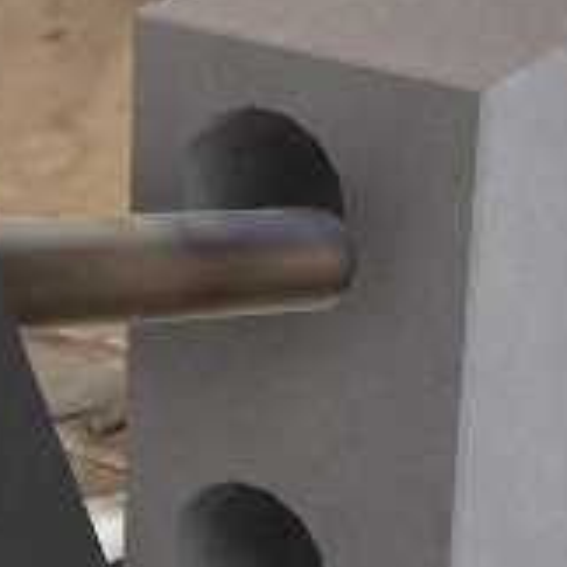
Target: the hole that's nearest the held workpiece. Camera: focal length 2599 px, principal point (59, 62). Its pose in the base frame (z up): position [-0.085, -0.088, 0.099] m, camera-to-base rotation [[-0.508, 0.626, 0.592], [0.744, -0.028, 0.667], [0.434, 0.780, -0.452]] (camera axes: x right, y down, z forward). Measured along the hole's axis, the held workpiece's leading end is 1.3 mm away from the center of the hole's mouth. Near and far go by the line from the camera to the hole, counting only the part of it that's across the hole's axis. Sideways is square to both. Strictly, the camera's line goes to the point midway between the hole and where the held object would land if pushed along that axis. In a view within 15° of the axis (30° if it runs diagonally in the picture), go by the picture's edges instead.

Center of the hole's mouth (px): (262, 197)
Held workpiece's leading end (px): (327, 257)
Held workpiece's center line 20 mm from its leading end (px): (79, 272)
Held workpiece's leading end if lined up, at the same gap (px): (250, 204)
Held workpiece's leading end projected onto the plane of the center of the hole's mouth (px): (339, 250)

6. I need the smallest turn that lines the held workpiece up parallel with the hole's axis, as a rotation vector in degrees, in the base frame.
[-17, 1, 5]

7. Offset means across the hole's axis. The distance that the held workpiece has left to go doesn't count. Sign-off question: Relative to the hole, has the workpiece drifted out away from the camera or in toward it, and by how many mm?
In toward the camera, 2.6 mm

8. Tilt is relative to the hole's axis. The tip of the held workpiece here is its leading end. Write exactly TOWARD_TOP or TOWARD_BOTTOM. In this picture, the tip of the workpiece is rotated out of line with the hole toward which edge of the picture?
TOWARD_BOTTOM

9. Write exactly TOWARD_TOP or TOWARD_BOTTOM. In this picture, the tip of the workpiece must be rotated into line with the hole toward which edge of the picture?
TOWARD_TOP

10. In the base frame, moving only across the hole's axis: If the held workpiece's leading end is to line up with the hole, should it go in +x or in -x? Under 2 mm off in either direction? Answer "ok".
ok

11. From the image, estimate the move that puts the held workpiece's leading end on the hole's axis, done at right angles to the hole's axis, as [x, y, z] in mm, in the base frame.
[1.6, -1.6, -5.0]

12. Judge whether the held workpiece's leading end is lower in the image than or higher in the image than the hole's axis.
Lower

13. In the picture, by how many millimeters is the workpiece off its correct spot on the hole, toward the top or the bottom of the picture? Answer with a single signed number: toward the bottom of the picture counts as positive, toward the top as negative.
+4.8 mm
